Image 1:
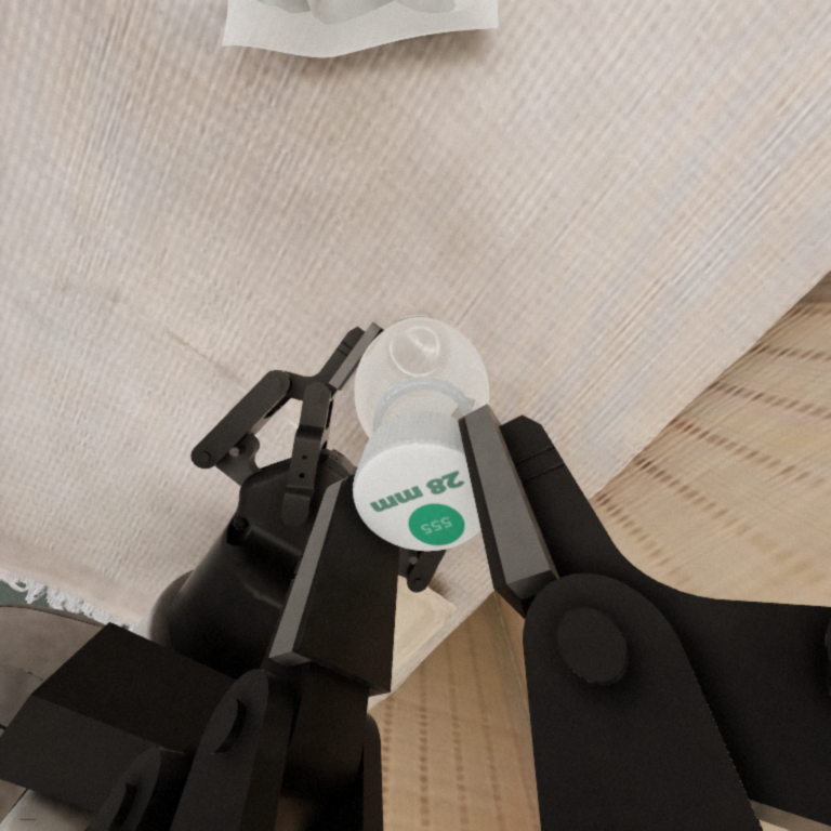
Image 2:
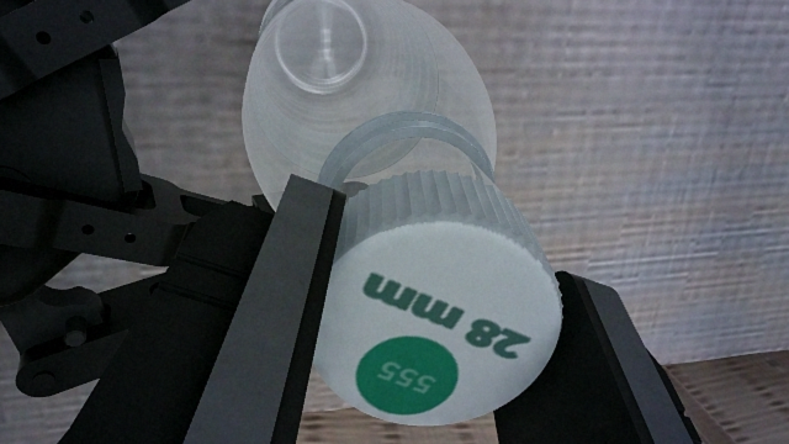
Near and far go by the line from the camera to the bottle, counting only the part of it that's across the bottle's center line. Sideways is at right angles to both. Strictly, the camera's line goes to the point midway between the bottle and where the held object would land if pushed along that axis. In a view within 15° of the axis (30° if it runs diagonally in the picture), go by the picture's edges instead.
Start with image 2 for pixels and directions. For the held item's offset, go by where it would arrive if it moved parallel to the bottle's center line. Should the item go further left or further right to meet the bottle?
right
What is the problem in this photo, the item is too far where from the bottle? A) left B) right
A
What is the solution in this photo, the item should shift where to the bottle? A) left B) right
B
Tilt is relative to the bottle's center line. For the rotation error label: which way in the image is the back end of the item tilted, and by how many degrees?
Left, 8.4°
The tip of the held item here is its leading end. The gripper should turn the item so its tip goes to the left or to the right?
So the tip goes to the left.
